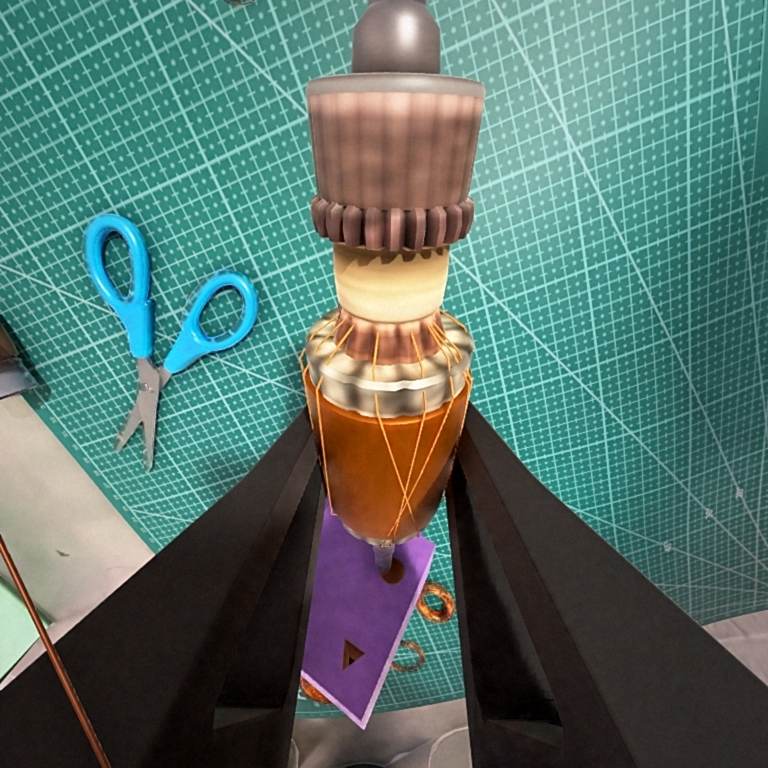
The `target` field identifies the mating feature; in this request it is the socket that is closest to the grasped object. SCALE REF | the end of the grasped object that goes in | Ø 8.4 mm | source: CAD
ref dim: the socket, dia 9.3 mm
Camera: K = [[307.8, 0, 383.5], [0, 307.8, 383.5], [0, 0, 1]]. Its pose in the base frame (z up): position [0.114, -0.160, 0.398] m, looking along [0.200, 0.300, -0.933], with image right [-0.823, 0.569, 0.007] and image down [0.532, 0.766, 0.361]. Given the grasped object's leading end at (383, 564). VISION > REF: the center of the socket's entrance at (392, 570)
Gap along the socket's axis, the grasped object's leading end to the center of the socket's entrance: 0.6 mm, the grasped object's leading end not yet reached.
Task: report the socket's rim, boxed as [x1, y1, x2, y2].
[380, 558, 403, 583]
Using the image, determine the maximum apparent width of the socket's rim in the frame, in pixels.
25 px
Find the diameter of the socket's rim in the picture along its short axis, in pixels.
23 px
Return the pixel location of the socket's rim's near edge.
(391, 583)
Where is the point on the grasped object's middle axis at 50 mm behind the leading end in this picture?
(385, 500)
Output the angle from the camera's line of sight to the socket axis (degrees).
20.1°
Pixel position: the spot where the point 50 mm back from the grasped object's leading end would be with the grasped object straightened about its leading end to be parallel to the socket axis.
(385, 497)
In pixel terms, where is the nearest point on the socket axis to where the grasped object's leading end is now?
(392, 569)
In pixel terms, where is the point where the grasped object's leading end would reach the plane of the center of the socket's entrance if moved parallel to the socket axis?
(383, 565)
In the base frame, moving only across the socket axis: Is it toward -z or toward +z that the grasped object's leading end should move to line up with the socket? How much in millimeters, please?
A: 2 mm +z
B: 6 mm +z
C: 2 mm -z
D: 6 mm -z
A
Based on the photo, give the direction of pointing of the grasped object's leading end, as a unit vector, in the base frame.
[0.55, 0.77, -0.32]
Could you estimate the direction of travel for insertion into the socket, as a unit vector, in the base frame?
[0.55, 0.78, -0.30]
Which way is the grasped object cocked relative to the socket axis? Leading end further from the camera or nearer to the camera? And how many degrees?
Further, 1.2°
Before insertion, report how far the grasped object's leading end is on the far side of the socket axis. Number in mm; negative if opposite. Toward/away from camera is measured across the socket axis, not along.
2
